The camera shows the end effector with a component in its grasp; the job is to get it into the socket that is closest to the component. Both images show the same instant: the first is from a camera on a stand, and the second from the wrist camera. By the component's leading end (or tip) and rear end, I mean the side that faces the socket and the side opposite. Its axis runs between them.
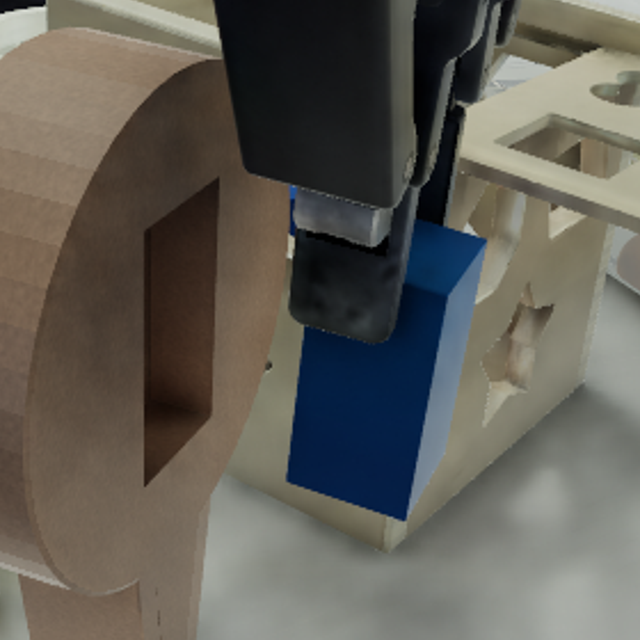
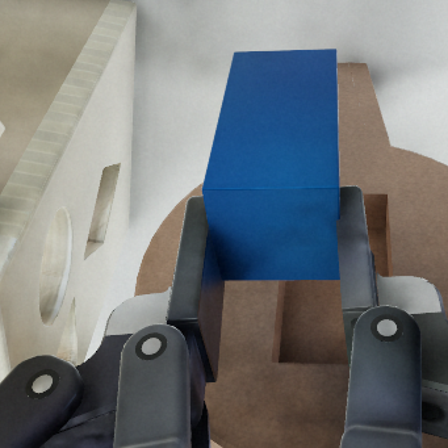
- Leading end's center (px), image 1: [323, 344]
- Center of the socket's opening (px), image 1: [181, 333]
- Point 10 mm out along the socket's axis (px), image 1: [222, 345]
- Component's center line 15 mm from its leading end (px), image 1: [385, 363]
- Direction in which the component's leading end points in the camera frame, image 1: [-0.94, -0.30, 0.18]
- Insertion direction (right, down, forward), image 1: [-0.94, -0.26, 0.21]
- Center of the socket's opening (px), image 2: [336, 268]
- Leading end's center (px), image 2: [286, 197]
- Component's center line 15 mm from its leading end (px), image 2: [282, 154]
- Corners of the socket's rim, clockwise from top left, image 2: [287, 193], [387, 193], [399, 365], [271, 362]
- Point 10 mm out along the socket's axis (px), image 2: [335, 245]
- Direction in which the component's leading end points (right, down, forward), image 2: [0.06, 0.80, 0.59]
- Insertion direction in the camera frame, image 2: [0.06, 0.77, 0.63]
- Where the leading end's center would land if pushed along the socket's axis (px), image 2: [291, 264]
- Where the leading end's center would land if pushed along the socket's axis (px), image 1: [208, 313]
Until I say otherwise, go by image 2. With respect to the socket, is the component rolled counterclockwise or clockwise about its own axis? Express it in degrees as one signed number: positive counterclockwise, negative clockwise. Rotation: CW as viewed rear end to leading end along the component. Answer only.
1.2
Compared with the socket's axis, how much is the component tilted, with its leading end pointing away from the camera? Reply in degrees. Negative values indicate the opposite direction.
-2.8
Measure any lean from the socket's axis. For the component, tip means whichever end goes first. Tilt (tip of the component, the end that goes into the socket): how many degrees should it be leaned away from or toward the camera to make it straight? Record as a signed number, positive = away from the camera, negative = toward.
2.8°
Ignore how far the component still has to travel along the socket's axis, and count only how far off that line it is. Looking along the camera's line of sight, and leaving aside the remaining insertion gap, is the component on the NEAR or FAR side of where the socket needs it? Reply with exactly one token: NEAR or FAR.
FAR
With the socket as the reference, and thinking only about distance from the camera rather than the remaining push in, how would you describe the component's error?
Further from the camera than the target
